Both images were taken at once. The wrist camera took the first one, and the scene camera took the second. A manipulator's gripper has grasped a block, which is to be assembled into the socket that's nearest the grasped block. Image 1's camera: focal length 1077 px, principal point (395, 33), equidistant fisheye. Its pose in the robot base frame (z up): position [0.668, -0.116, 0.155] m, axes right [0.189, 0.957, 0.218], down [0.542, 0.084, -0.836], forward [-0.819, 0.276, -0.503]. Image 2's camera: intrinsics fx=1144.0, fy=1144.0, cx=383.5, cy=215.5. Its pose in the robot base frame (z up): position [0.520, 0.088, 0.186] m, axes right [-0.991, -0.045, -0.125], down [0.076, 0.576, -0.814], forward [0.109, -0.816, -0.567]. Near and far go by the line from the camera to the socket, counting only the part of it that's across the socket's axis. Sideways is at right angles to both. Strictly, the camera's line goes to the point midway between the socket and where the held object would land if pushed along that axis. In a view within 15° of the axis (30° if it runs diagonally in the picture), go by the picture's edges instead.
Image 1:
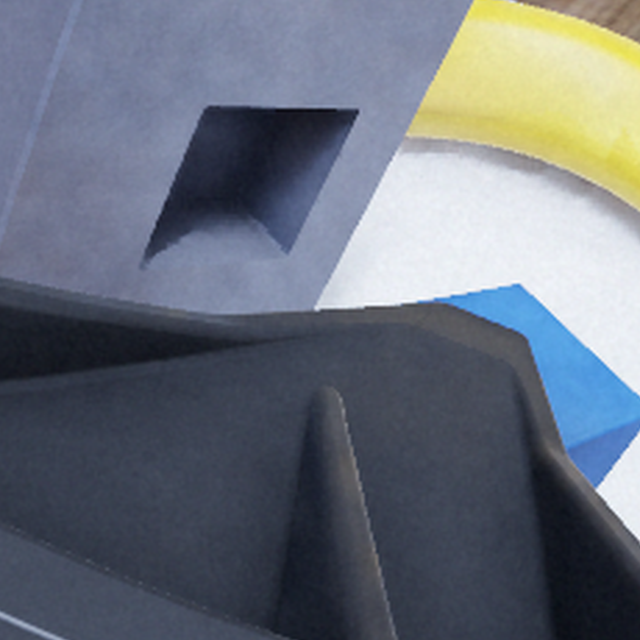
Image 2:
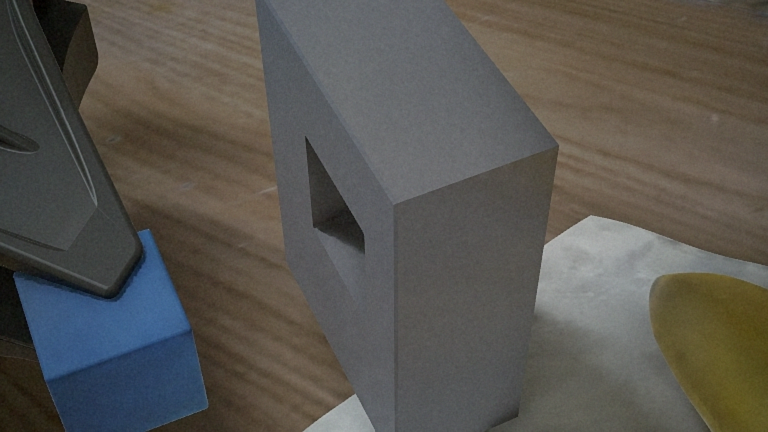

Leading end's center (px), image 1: (413, 367)
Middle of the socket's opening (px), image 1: (250, 189)
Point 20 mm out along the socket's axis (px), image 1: (330, 282)
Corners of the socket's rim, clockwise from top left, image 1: (205, 105), (360, 109), (287, 257), (136, 271)
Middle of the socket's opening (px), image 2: (336, 230)
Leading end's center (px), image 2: (180, 318)
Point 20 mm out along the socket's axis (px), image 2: (240, 264)
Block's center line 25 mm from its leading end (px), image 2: (47, 364)
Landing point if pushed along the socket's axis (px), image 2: (347, 257)
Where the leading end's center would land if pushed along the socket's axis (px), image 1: (269, 203)
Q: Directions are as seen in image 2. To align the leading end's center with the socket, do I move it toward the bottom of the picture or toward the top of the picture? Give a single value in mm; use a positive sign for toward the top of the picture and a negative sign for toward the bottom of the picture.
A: +5.6
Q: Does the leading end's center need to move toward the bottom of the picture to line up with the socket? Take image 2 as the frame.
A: No
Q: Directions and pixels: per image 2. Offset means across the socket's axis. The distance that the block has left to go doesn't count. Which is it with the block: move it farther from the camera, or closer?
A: Move it farther from the camera, 0.7 mm.
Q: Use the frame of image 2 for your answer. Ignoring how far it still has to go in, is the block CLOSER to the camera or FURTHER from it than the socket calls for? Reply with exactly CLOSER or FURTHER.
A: CLOSER
